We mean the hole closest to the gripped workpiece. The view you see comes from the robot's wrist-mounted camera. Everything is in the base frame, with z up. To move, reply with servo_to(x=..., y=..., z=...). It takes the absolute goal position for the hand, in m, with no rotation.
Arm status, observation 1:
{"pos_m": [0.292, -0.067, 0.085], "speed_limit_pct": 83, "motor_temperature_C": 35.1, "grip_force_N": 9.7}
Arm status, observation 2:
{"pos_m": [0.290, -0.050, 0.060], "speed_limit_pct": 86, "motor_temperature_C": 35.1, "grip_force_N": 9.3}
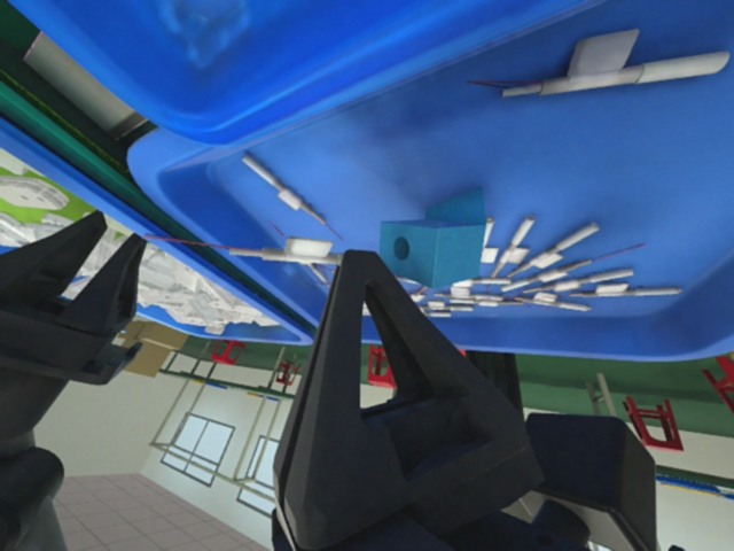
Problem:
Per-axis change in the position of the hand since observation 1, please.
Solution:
[-0.002, 0.017, -0.025]
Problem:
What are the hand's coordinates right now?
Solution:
[0.290, -0.050, 0.060]
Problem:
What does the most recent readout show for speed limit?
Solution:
86%
